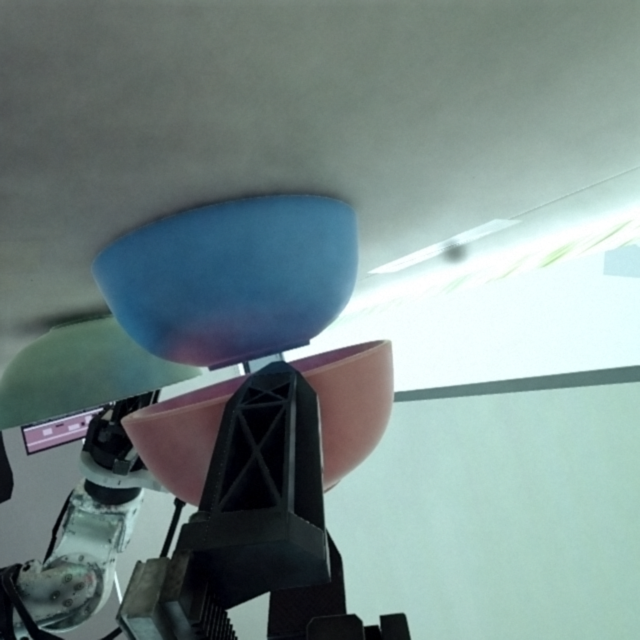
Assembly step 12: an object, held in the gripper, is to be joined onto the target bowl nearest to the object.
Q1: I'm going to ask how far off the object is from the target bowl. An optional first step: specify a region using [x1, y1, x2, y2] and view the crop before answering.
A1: [150, 140, 520, 510]
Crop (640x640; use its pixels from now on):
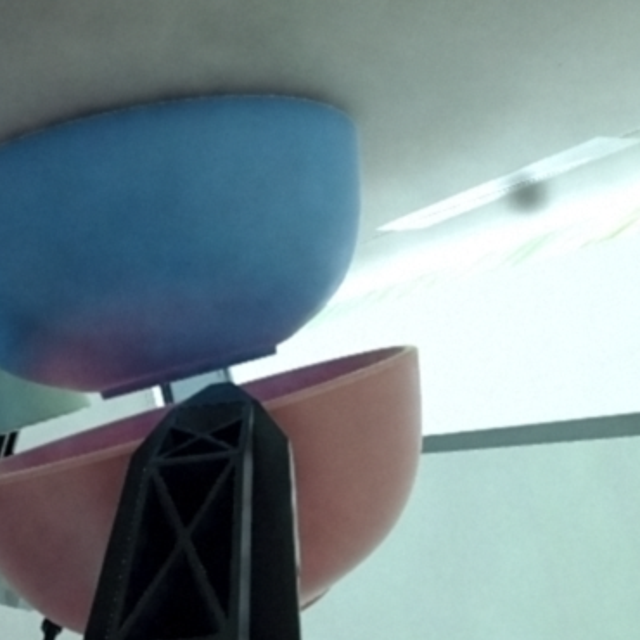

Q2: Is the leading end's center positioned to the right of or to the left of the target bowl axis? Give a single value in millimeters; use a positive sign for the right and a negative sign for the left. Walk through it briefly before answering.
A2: Leading end at x=195, y=405, target bowl at x=192, y=377
Gap along the axis ≈ 8.2 mm
Pushed straight on, it lands at x=188, y=378
Its miss has a component of 3.7 px to the left
Scale that way ≈ 3.42 px/mm
Offset = 3.7 / 3.42 = 1.1 mm
Final answer: -1.1

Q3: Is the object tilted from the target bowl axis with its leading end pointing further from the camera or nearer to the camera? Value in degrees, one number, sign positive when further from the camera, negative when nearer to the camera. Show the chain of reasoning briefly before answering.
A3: If it were straight, the object would be seen about 92° from end-on
It's seen about 93° from end-on
Its rear end leans 93 - 92 = 1° further from the camera, so its leading end points nearer to the camera
Final answer: -1

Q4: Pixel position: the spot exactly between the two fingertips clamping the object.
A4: x=240, y=516

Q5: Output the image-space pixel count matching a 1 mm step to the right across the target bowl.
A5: 3.4

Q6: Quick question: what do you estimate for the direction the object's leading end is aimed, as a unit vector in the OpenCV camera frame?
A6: [-0.27, -0.96, 0.04]
